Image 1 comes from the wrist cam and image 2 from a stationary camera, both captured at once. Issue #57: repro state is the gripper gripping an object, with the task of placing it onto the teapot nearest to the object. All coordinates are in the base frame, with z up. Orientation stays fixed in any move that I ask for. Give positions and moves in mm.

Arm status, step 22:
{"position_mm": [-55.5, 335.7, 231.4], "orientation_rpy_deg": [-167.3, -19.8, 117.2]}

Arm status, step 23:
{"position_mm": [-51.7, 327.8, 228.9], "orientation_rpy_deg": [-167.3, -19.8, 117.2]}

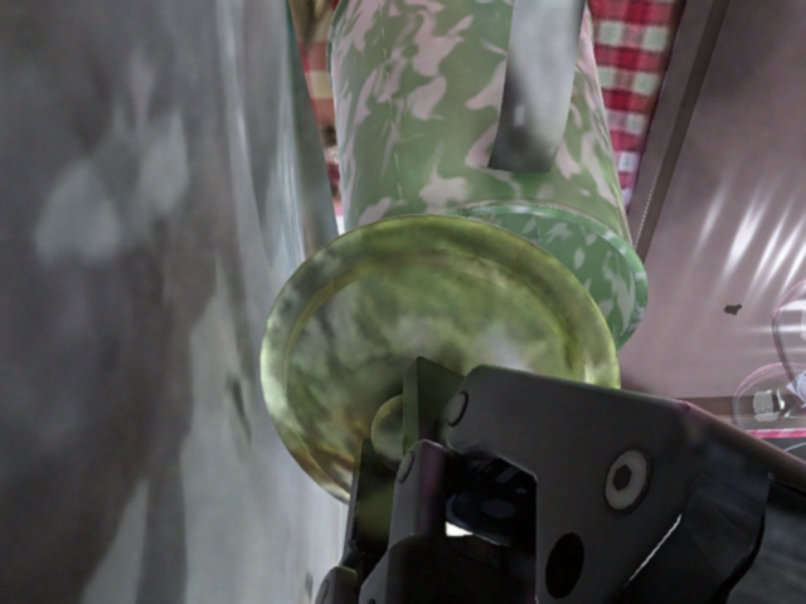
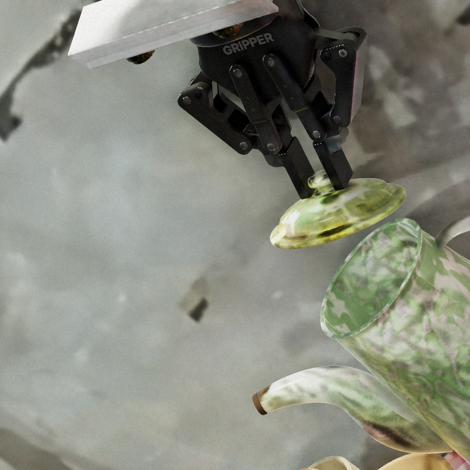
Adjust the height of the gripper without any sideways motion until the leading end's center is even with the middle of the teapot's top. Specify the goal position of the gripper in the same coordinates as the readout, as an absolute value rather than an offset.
[-51.7, 327.8, 193.4]
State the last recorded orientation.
[-167.3, -19.8, 117.2]
